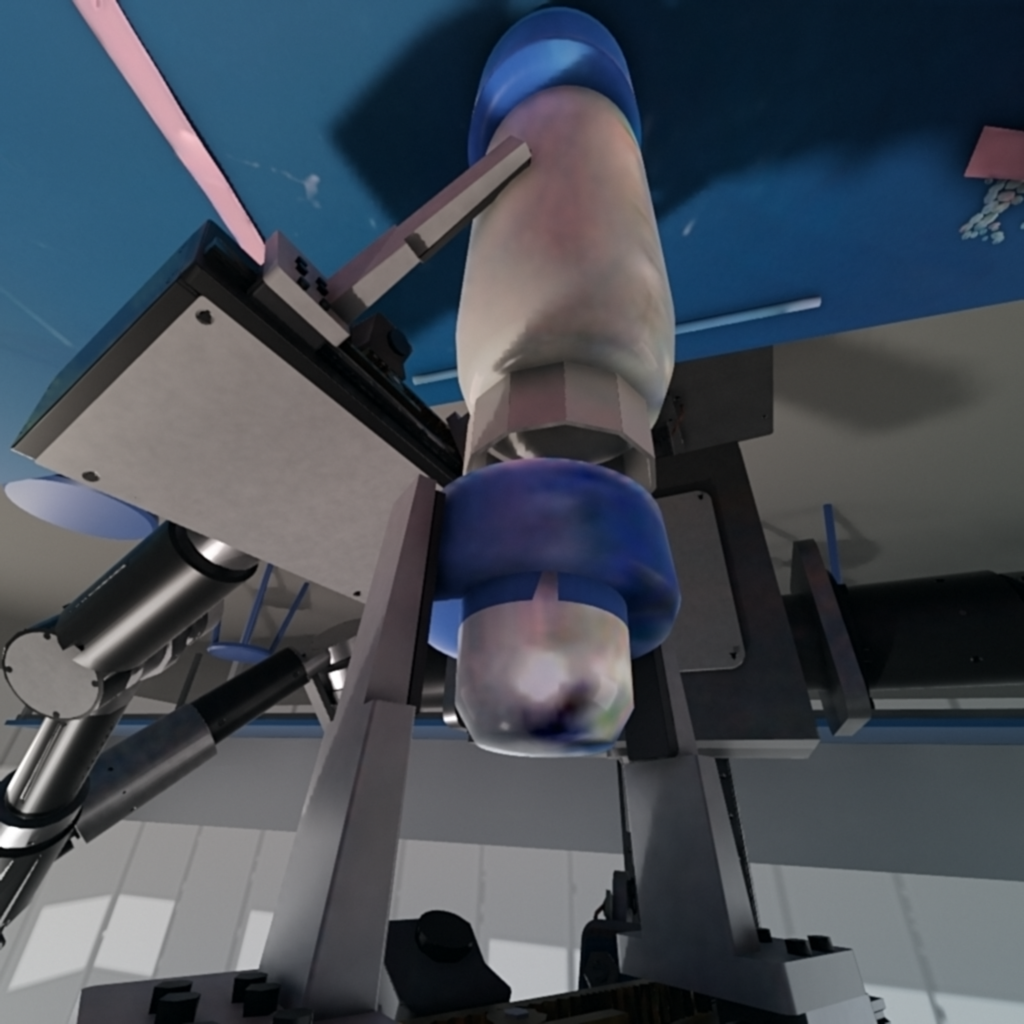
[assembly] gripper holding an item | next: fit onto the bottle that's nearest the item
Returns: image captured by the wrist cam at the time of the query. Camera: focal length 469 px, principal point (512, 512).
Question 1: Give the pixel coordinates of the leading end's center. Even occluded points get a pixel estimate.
(541, 538)
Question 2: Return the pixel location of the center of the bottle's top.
(558, 486)
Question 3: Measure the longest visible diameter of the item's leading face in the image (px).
240 px
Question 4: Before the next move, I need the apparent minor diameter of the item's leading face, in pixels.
135 px
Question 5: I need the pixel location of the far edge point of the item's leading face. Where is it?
(543, 593)
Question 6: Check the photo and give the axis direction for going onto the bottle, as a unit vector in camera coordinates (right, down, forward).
[0.03, -0.86, 0.52]
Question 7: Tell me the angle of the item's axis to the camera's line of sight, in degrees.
56 degrees
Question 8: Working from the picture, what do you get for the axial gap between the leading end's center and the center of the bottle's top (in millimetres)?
18 mm
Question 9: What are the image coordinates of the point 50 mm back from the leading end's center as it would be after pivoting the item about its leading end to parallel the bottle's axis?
(541, 759)
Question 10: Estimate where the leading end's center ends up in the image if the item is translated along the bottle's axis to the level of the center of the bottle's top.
(541, 480)
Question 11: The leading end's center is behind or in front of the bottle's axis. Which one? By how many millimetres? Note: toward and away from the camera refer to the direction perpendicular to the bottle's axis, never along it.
in front, 3 mm
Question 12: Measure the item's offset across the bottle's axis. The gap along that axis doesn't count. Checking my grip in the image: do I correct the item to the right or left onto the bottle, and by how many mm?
Right, 5 mm
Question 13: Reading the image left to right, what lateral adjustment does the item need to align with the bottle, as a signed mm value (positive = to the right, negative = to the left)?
+5 mm
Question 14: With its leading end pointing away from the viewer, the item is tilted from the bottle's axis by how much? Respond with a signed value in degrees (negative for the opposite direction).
6
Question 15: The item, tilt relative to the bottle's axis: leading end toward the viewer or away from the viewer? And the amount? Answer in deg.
away, 6 degrees
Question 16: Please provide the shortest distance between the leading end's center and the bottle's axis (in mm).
6 mm
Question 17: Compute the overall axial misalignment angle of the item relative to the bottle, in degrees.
6 degrees
